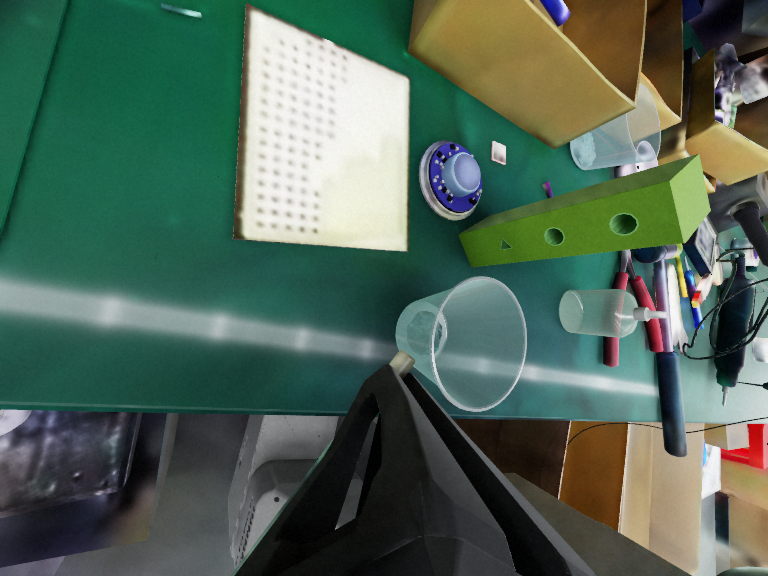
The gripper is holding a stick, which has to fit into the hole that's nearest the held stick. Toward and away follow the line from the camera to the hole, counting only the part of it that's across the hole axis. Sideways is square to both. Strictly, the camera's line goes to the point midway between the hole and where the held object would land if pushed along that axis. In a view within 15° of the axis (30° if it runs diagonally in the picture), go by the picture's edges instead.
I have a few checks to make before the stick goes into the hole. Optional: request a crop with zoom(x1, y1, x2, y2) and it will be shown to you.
zoom(380, 140, 630, 390)
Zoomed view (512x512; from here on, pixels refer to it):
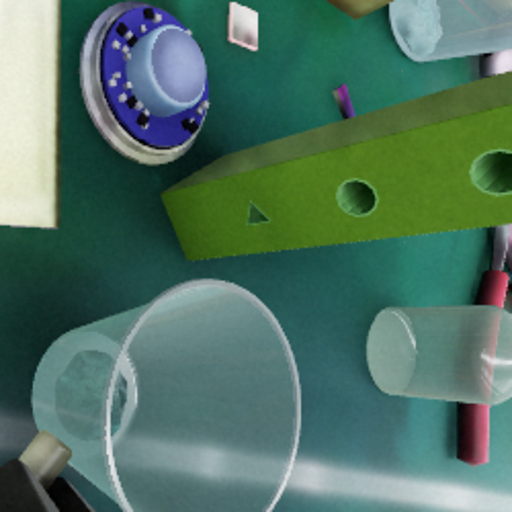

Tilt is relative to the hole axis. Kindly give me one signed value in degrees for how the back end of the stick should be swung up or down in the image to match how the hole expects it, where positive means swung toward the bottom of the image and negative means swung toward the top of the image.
-15°

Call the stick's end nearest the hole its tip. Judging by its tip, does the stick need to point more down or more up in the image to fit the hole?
down

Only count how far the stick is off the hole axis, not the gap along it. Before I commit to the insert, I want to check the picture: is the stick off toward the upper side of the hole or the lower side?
It's off toward the lower side in the picture.

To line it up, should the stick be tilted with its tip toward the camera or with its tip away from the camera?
Tilt it 20° with its tip away from the camera.

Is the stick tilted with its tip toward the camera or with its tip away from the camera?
It's tilted 20° with its tip toward the camera.

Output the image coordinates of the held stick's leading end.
(58, 439)

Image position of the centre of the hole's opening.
(356, 197)

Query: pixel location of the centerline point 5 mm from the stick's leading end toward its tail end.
(43, 459)

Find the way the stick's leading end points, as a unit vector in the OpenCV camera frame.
[0.61, -0.77, 0.17]

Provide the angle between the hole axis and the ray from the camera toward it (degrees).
35°

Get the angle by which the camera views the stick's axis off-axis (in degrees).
87°

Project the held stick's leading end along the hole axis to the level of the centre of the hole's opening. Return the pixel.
(360, 202)
